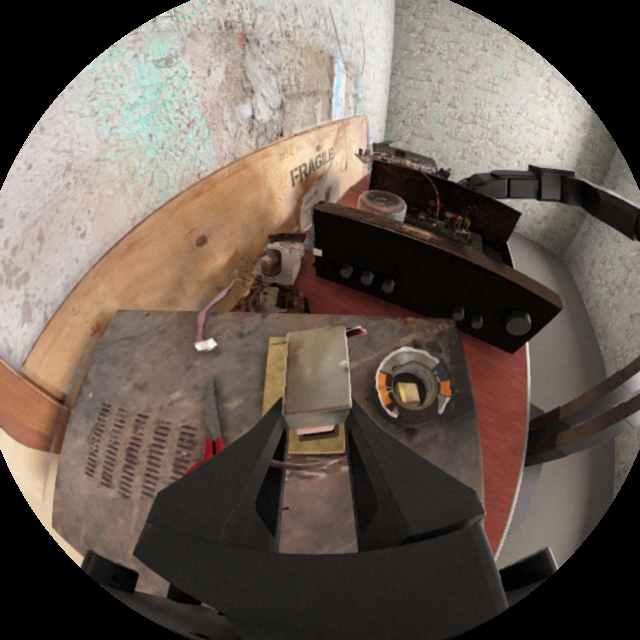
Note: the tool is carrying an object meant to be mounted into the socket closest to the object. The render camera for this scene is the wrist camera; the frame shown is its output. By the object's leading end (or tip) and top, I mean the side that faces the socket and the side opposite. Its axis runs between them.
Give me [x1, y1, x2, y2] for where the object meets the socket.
[250, 340, 380, 470]
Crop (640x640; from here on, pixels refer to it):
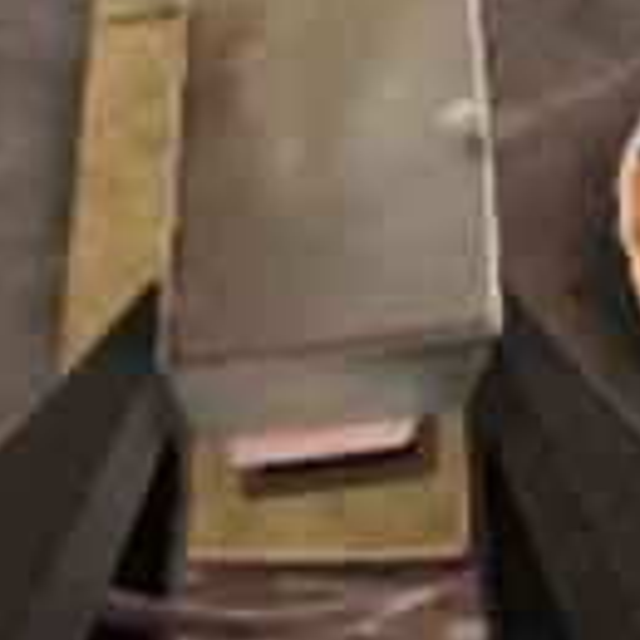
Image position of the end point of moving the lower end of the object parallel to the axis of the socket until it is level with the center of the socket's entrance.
[322, 363]
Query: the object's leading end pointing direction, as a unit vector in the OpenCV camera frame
[0.00, 0.62, 0.79]
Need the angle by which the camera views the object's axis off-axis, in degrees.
18°
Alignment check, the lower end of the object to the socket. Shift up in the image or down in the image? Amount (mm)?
Up, 3.3 mm
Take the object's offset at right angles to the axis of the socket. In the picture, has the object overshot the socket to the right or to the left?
It has overshot to the left.
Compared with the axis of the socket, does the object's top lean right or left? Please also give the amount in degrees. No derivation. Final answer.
Left, 1°
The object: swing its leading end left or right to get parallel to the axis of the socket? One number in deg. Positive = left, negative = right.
1
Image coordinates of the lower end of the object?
[320, 316]
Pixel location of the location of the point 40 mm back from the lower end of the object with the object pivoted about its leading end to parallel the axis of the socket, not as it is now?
[314, 197]
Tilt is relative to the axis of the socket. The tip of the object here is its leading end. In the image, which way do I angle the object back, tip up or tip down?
Tip up
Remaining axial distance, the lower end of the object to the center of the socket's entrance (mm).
Hard to tell when looking along the axis: probably 15 to 33 mm. A side view would help.
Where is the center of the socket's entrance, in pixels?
[338, 340]
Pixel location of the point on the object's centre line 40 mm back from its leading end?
[310, 184]
